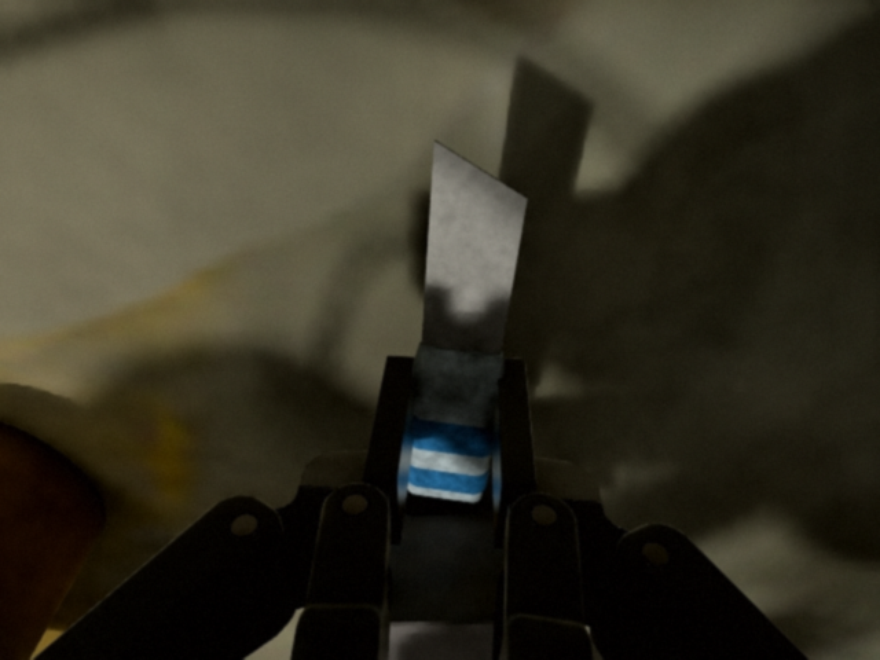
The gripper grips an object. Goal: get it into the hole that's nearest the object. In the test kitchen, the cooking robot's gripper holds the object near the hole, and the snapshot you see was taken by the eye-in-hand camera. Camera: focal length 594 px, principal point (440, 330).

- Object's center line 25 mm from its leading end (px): (451, 433)
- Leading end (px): (444, 493)
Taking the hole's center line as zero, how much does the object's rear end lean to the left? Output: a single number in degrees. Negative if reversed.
-10
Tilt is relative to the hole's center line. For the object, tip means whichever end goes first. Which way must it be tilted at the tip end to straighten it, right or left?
right
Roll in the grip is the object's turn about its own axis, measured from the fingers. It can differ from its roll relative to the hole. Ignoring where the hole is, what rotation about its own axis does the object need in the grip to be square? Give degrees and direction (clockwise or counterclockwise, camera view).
4° counterclockwise
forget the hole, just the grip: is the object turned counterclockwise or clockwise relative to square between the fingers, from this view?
clockwise
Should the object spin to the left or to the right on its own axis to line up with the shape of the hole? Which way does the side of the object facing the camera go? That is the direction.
Right
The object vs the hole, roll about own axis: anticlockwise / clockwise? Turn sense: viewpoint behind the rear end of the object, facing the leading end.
Clockwise
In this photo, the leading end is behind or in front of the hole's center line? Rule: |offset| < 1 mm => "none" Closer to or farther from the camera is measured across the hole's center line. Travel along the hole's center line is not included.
none
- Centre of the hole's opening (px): (443, 501)
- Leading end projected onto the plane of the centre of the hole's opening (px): (445, 503)
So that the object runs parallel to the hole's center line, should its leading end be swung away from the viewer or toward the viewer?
Toward
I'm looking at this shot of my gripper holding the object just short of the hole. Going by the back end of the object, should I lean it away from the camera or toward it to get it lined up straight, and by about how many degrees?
Away from the camera, 3°
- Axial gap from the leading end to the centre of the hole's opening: 4 mm
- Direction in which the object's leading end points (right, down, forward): [-0.07, 0.78, 0.62]
